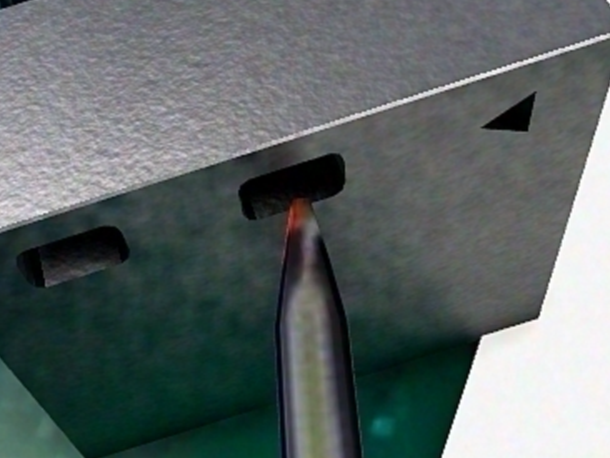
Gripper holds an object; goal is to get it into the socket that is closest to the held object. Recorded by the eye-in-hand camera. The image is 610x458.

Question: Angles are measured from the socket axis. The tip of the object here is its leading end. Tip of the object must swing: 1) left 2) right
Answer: 1

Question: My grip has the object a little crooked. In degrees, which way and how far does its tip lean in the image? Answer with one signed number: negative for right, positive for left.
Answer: -14°
